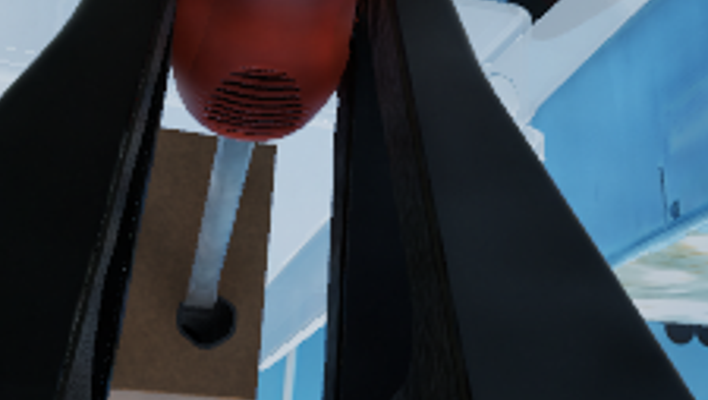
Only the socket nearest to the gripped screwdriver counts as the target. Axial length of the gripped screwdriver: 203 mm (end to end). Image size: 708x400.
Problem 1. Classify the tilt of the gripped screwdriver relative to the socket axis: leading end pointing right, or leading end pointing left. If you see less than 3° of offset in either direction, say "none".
Right
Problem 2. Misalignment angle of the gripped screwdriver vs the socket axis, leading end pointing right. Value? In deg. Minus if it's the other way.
8
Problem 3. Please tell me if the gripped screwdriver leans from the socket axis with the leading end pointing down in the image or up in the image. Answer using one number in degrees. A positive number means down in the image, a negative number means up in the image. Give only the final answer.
7
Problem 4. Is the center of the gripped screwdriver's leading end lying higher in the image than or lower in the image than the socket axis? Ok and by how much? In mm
Higher, 0.8 mm
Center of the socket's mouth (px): [207, 318]
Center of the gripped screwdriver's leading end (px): [197, 311]
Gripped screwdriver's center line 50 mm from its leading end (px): [217, 218]
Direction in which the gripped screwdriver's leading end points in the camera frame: [-0.19, 0.55, 0.81]
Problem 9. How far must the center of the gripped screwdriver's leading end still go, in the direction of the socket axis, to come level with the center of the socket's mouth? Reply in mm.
Can't tell exactly when looking along the axis: roughly 0 to 11 mm. A side view would settle it.
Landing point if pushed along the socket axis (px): [194, 313]
